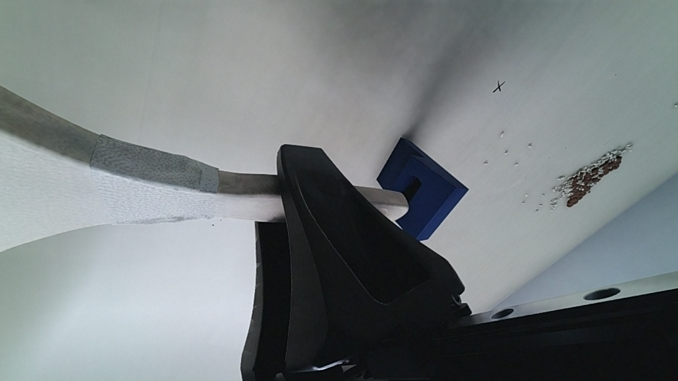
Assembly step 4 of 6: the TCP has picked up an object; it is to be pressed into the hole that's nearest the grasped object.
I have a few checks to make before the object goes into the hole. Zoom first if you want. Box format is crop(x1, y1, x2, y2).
crop(350, 140, 480, 270)
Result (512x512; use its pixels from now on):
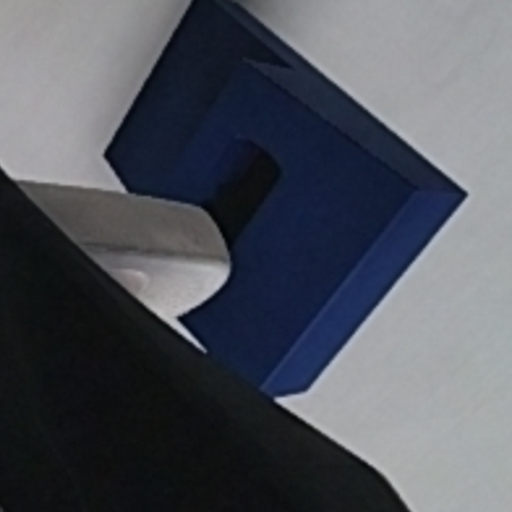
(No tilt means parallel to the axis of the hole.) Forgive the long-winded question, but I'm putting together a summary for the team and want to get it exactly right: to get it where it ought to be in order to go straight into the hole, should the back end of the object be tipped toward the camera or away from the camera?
Toward
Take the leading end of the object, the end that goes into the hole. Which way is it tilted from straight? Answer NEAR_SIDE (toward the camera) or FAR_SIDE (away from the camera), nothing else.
NEAR_SIDE
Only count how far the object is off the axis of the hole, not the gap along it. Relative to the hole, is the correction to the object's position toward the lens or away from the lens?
Away from the lens
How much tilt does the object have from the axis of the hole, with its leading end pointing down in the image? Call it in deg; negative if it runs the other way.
+5
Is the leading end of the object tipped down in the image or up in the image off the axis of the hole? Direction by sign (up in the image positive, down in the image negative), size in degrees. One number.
-5
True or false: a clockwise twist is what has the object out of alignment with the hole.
True
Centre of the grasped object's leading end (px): (194, 275)
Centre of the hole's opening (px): (219, 209)
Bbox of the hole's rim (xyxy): [161, 129, 286, 287]
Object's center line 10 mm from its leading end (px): (149, 271)
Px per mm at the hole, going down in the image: 6.0
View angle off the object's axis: 39 deg
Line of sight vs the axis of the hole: 35 deg
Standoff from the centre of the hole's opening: 13 mm
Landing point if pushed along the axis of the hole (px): (241, 273)
